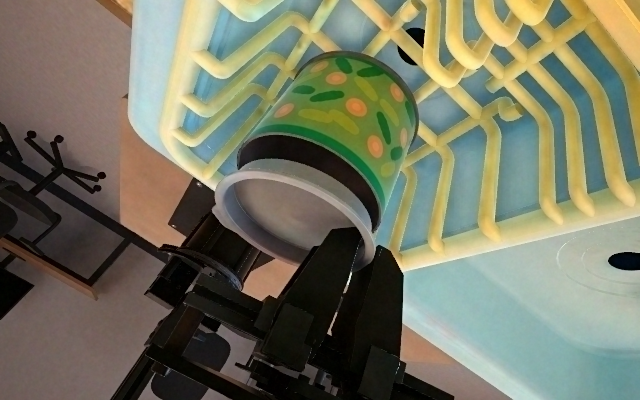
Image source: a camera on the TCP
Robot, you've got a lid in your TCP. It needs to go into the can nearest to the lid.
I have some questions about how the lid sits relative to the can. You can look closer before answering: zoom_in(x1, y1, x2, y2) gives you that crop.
zoom_in(160, 60, 430, 330)
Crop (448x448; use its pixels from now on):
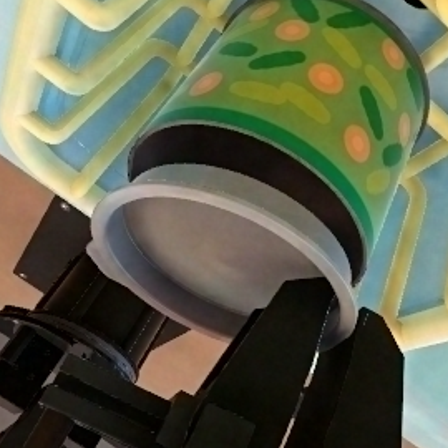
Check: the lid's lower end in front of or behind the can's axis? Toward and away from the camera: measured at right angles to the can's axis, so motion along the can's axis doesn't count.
behind
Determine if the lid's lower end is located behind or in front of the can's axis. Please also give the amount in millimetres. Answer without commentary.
4 mm behind
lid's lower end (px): (234, 249)
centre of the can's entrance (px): (242, 223)
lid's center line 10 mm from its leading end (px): (219, 282)
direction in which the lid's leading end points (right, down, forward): [0.33, -0.76, 0.56]
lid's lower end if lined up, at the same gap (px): (232, 239)
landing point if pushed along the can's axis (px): (243, 234)
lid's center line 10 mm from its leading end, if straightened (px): (216, 281)
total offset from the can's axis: 4 mm
